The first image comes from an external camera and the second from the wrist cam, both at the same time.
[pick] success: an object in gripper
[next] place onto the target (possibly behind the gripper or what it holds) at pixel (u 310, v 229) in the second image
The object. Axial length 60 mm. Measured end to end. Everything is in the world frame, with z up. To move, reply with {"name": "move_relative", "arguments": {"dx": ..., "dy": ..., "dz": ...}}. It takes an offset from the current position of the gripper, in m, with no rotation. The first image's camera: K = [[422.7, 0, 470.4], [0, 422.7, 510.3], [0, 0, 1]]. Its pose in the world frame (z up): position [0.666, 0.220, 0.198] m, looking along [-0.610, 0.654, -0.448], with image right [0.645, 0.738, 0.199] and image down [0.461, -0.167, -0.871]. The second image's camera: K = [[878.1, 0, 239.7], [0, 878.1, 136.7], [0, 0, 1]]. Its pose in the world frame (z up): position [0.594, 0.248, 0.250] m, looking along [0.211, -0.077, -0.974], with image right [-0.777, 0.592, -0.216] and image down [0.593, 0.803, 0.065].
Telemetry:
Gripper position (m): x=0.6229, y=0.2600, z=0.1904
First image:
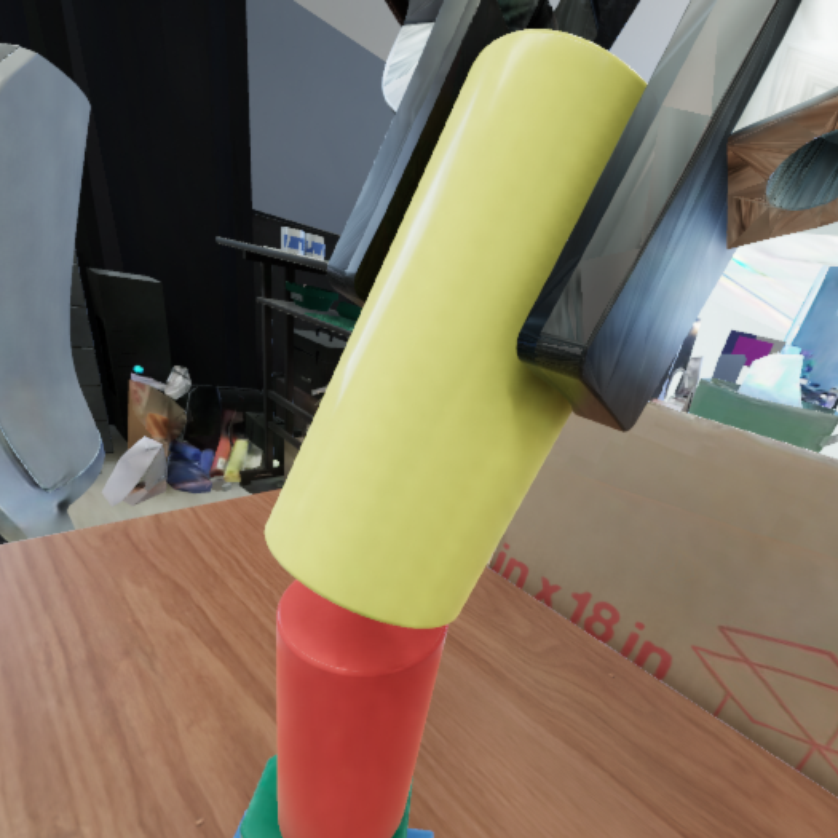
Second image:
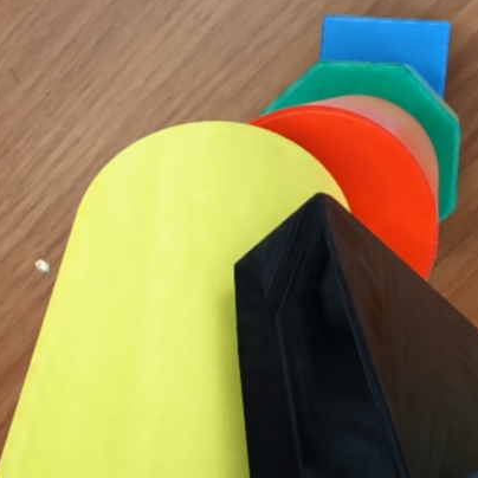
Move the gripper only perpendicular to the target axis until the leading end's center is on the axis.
{"name": "move_relative", "arguments": {"dx": -0.0066, "dy": 0.0050, "dz": 0.0000}}
